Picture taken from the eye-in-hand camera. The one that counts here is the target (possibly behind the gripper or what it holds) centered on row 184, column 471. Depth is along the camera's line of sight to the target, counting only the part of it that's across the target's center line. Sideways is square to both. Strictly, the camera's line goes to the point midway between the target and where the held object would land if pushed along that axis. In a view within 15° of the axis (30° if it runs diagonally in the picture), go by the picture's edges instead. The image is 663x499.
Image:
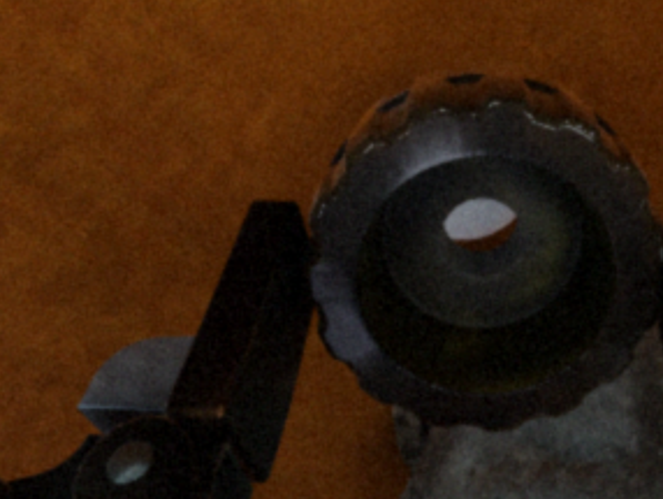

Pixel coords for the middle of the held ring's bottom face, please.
x=480, y=215

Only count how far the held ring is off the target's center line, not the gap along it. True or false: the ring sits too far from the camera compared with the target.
True

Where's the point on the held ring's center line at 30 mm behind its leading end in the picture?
x=486, y=278

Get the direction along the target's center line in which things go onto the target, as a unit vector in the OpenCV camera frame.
[-0.12, -0.29, 0.95]

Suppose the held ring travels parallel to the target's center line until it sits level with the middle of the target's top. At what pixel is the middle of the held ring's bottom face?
x=474, y=201

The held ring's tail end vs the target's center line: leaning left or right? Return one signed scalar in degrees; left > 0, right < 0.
6

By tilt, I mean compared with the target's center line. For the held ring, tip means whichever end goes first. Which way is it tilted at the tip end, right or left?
right

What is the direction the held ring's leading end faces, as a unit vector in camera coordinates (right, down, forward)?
[-0.01, -0.30, 0.95]
